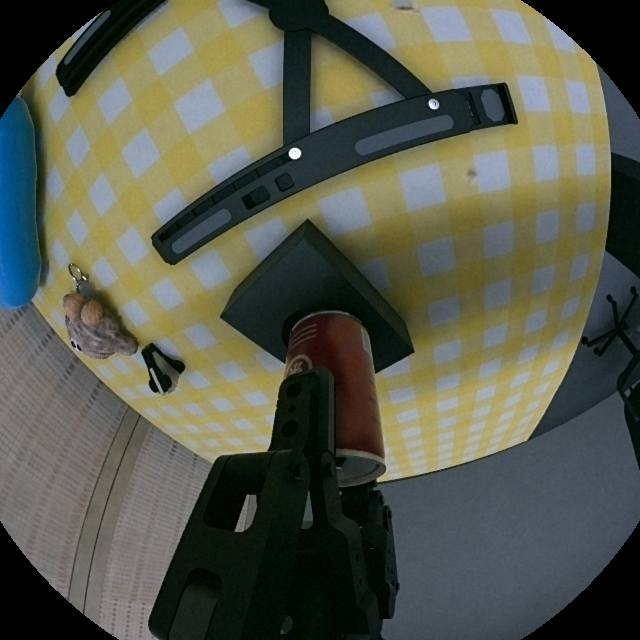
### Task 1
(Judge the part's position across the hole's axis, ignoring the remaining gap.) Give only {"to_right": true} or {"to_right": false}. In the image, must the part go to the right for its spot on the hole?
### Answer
{"to_right": false}
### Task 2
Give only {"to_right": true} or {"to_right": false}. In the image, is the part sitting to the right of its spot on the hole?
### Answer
{"to_right": true}
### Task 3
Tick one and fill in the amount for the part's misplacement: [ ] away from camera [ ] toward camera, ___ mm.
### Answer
Toward camera, 8 mm
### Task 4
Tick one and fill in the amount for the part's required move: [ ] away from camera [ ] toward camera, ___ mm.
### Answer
Away from camera, 8 mm
